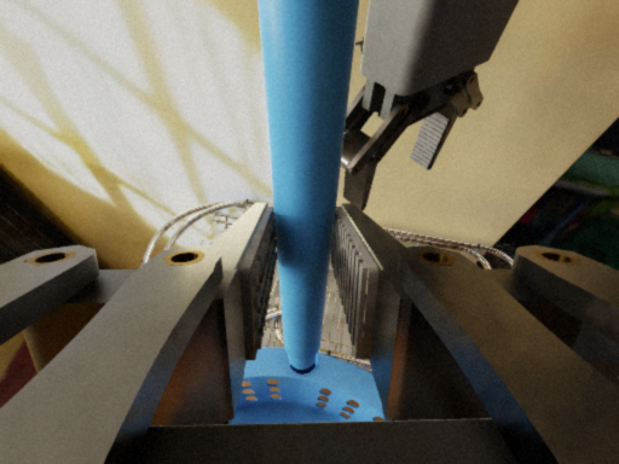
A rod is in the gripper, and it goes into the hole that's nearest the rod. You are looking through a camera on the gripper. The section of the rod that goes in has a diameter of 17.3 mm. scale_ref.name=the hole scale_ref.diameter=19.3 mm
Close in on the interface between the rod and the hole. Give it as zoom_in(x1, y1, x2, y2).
zoom_in(220, 270, 350, 400)
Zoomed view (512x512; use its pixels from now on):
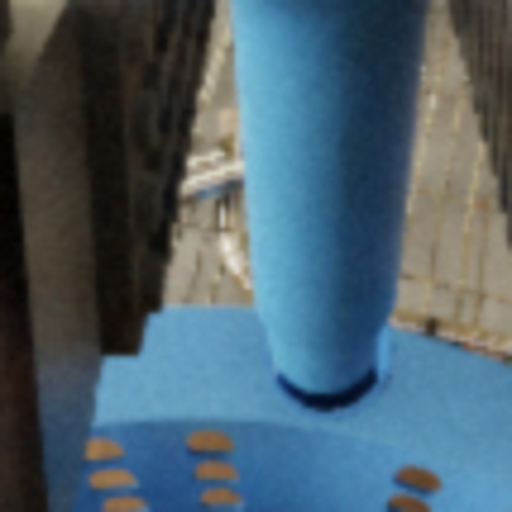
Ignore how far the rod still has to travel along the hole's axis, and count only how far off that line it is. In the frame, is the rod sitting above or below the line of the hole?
Below
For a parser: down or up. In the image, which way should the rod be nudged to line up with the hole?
up
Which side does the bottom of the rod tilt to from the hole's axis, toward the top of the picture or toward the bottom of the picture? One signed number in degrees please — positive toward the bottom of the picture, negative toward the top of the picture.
9
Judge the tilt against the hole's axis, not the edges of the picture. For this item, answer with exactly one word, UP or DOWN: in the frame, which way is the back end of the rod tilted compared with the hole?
UP
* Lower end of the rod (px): (324,339)
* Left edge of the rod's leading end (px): (269,339)
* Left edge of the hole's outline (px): (271,348)
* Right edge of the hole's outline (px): (386,349)
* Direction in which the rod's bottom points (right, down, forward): [-0.03, 0.73, 0.68]
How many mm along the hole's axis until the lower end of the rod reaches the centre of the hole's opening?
Can't tell exactly when looking along the axis: about 11 to 33 mm. A look from the side would help.
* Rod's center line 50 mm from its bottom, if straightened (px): (326,229)
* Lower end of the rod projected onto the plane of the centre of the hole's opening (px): (324,365)
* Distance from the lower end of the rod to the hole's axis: 3 mm
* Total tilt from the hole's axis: 9°
